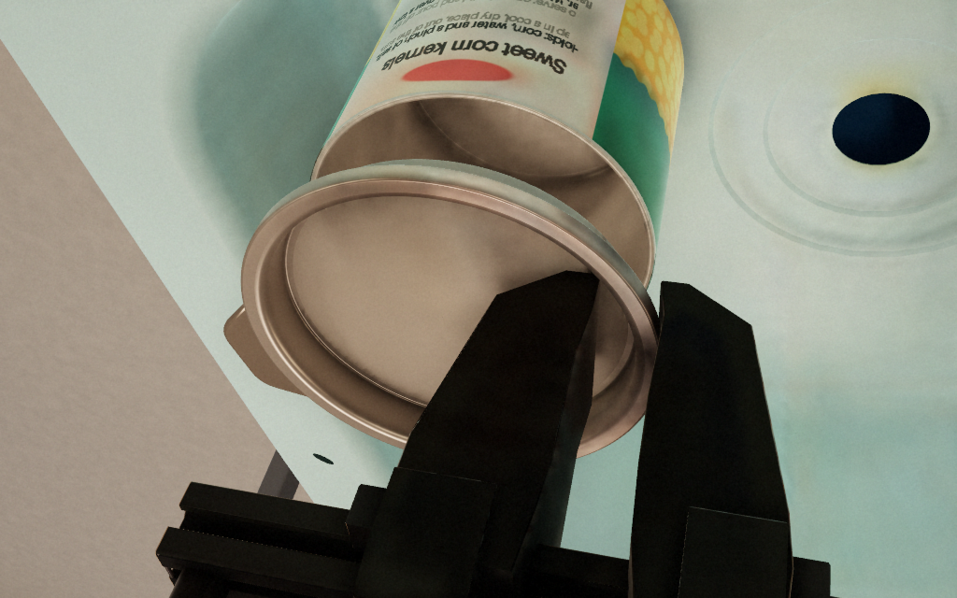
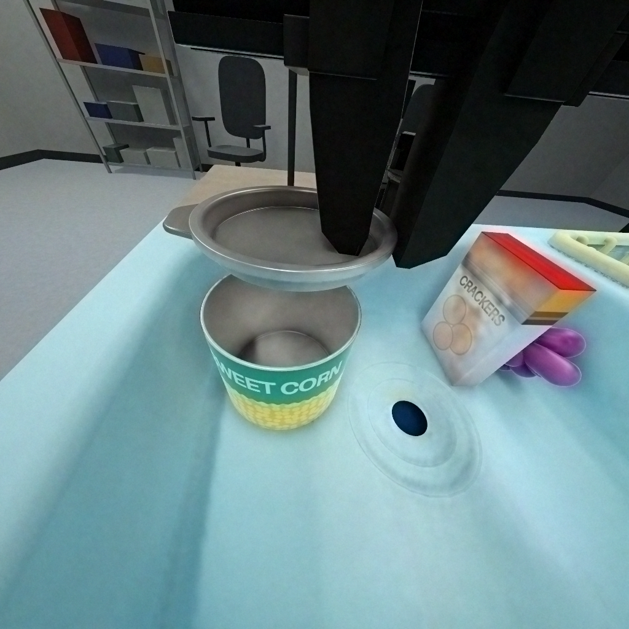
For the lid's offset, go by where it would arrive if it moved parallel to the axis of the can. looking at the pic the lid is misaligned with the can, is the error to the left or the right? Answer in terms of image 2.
to the right

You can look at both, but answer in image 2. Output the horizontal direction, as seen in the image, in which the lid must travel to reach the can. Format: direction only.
left

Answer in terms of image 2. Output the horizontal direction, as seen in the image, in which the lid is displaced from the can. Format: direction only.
right

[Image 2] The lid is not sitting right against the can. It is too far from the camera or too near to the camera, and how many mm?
Too far from the camera, by 7.1 mm.
